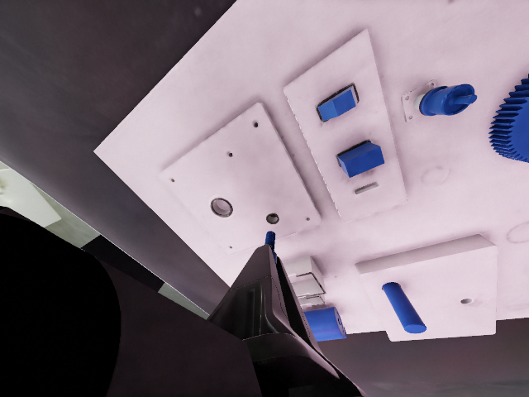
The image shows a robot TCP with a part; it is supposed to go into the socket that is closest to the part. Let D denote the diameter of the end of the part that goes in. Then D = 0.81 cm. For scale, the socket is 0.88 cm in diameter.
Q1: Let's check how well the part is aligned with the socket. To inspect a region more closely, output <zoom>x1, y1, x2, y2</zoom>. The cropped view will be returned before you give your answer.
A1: <zoom>230, 190, 330, 290</zoom>
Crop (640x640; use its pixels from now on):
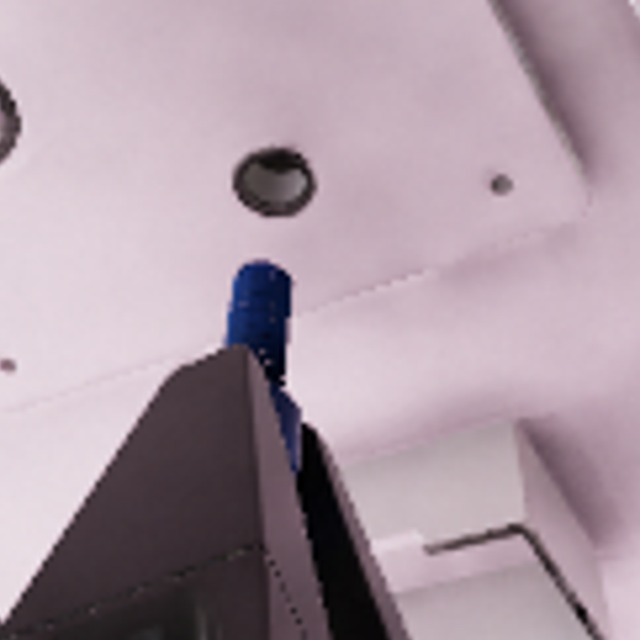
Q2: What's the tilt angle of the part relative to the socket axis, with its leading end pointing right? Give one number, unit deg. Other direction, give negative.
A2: -1
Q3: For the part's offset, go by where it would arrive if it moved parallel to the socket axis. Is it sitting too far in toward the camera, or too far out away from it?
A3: Too far out away from it
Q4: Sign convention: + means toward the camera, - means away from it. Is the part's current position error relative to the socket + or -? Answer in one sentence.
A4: The error is -.
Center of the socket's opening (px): (274, 182)
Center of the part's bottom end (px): (263, 279)
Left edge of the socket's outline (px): (243, 178)
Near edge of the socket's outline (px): (277, 158)
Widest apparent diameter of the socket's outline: 61 px
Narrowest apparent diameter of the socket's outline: 49 px
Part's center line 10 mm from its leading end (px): (256, 340)
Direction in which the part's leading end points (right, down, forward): [0.12, -0.58, 0.81]
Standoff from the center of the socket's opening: 16.8 mm
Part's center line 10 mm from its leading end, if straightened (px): (256, 333)
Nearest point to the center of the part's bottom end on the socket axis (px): (263, 258)
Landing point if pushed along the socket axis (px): (274, 203)
